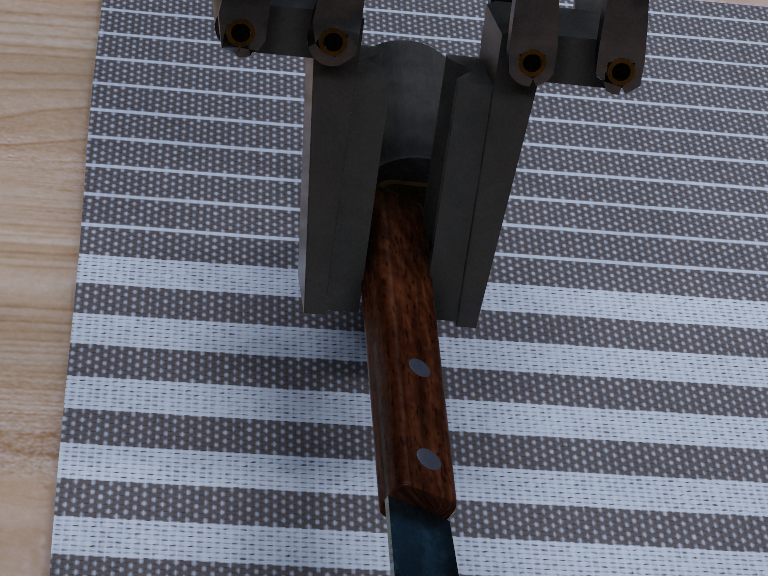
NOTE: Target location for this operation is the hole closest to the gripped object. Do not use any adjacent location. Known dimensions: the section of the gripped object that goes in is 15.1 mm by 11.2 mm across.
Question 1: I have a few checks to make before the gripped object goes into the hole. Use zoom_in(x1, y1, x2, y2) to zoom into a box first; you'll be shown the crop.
zoom_in(290, 140, 500, 350)
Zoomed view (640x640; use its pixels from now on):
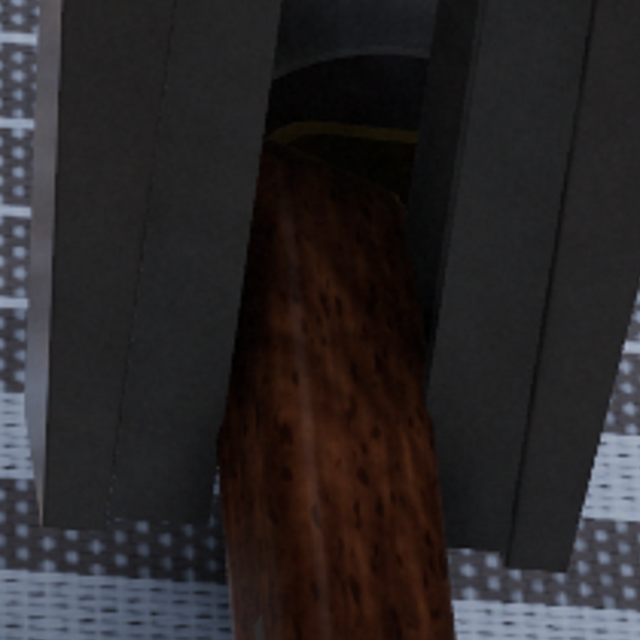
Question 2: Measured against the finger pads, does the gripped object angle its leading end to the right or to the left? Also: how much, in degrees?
0°
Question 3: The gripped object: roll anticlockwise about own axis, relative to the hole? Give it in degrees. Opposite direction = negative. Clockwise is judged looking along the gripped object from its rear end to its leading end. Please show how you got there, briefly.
Across its leading end, its midline runs from [224, 160] to [378, 227]
Matched to the hole, that would run from [213, 185] to [389, 203]
So it's rolled about 21° clockwise
Final answer: -21
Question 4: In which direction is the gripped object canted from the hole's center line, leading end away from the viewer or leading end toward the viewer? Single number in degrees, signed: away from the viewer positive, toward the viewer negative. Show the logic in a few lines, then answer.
If it were straight, the gripped object would be seen about 38° from end-on
It's seen about 37° from end-on
Its rear end leans 38 - 37 = 1° toward the viewer, so its leading end points away from the viewer
Final answer: 1
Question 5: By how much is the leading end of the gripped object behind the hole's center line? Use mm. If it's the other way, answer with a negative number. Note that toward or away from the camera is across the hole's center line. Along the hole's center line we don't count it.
-1.6
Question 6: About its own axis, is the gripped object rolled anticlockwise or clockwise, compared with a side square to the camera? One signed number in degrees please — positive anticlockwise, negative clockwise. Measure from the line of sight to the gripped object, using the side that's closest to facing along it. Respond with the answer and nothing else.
-35
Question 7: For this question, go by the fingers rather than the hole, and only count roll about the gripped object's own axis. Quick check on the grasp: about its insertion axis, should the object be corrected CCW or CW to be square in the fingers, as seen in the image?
CCW
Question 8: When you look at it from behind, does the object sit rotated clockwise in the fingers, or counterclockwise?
clockwise
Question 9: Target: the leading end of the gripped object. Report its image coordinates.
[301, 194]
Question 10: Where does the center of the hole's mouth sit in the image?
[371, 204]
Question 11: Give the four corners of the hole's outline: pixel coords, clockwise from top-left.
[280, 129], [490, 150], [460, 278], [253, 257]
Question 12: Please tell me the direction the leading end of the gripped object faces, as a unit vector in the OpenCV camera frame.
[-0.06, -0.64, 0.77]
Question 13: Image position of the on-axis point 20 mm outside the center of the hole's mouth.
[388, 369]
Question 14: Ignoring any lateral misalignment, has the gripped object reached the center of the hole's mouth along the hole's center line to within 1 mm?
Yes
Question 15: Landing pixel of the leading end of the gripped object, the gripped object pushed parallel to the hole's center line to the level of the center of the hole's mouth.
[301, 194]
